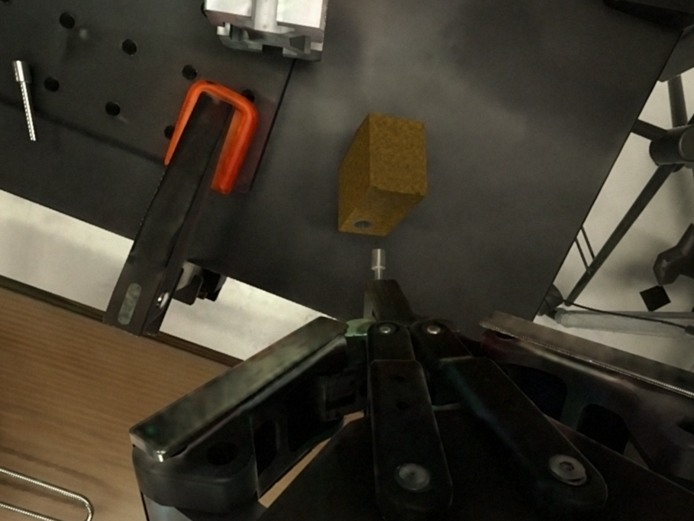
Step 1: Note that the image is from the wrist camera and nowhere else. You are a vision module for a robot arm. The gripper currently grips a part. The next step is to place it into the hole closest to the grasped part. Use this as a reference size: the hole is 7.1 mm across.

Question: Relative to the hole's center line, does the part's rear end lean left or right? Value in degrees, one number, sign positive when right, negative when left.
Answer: 0

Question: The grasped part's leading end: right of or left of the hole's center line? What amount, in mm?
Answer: Right, 6.0 mm

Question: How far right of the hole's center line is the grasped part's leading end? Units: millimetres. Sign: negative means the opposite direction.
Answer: 6.0

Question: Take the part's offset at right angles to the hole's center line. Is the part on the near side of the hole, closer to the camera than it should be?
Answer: Yes

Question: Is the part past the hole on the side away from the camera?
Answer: No

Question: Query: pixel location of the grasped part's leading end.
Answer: (378, 250)

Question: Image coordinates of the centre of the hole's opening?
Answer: (362, 224)

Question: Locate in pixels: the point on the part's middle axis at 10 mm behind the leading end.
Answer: (378, 275)

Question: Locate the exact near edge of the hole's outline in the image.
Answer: (362, 220)

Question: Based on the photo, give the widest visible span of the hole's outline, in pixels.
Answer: 17 px

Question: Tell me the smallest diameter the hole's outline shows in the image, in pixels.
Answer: 7 px

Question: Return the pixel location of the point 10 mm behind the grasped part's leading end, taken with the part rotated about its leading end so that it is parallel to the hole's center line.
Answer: (378, 275)
